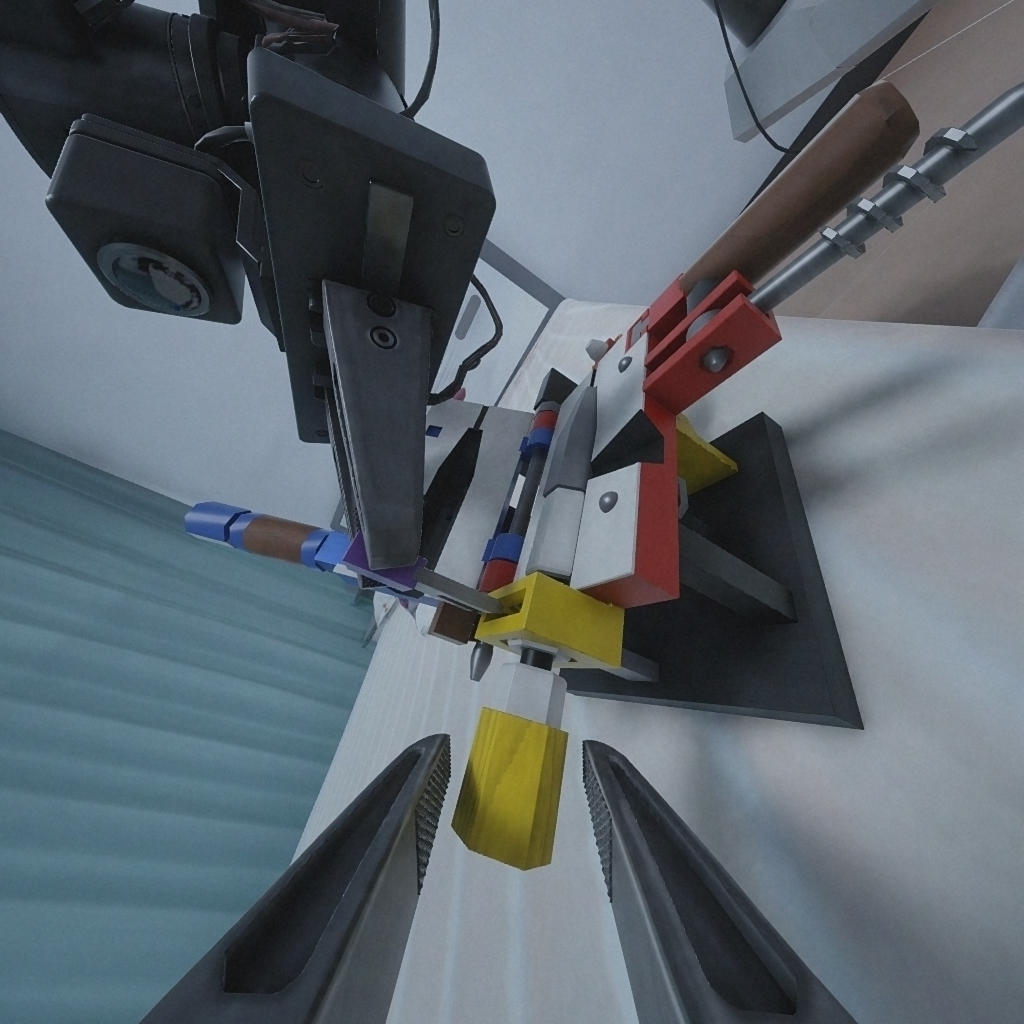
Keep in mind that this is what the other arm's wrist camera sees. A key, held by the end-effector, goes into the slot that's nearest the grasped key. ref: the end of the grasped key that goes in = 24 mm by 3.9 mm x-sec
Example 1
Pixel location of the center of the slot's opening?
x=502, y=606
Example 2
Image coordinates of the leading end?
x=490, y=609
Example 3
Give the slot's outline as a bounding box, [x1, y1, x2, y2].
[482, 588, 526, 622]
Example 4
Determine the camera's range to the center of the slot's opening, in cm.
9.7 cm
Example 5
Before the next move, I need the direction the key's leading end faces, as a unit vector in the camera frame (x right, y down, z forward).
[0.85, 0.45, 0.27]
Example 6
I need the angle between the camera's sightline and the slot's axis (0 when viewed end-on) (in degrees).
69 degrees
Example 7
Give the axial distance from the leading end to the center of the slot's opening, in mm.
1 mm
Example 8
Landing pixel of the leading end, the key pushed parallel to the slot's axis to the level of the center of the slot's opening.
x=492, y=610
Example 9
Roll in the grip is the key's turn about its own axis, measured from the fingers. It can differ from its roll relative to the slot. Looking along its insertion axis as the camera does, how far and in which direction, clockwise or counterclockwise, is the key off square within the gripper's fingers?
It's 9° clockwise off square in the fingers.
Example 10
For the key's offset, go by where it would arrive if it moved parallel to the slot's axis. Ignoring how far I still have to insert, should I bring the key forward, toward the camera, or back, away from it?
I should bring it forward.
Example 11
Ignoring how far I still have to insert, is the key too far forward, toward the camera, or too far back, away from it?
It's too far back.
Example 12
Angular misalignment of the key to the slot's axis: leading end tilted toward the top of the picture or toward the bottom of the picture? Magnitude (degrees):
0 degrees
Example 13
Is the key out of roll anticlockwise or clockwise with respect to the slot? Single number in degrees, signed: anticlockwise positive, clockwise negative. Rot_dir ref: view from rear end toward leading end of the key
-10
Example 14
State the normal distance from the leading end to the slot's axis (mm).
7 mm
